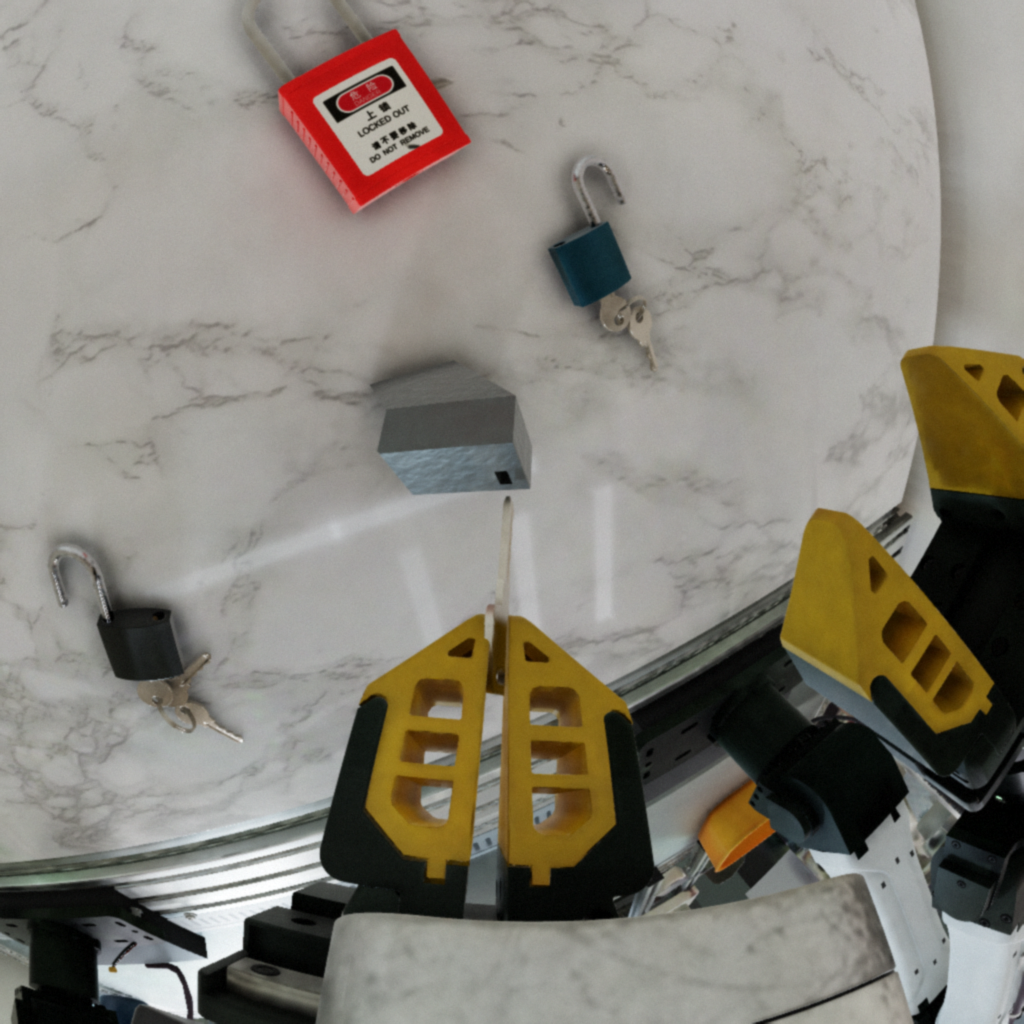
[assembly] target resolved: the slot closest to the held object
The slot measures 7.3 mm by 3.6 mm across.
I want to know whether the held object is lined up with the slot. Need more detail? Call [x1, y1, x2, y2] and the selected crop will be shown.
[440, 430, 610, 600]
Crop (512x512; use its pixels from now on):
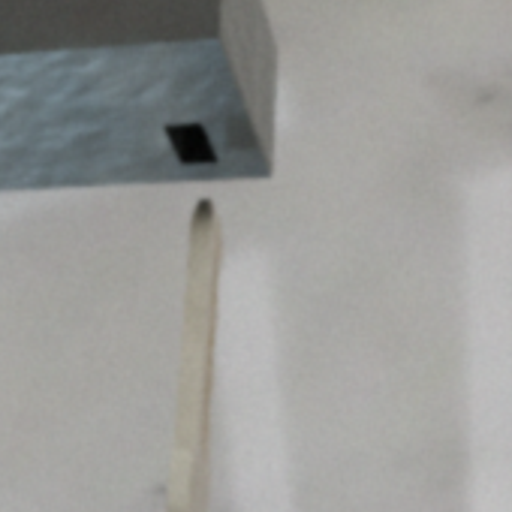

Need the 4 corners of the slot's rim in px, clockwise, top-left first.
(162, 125), (201, 123), (218, 162), (181, 164)

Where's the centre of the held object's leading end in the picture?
(208, 206)

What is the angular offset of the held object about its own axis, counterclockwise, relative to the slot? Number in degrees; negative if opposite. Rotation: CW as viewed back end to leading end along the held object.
-0.7

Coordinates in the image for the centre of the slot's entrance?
(191, 144)

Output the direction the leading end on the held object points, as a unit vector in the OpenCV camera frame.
[0.06, -0.92, 0.38]

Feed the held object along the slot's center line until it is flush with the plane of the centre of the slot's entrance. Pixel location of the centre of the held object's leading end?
(211, 158)

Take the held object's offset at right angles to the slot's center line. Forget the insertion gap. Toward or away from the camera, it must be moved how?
Toward the camera

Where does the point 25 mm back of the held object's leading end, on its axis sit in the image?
(189, 476)

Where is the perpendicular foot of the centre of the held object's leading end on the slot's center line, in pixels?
(187, 192)

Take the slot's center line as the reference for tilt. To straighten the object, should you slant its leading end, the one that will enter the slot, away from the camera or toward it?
away

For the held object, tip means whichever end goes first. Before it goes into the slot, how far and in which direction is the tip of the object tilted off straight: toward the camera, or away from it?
2.9° toward the camera
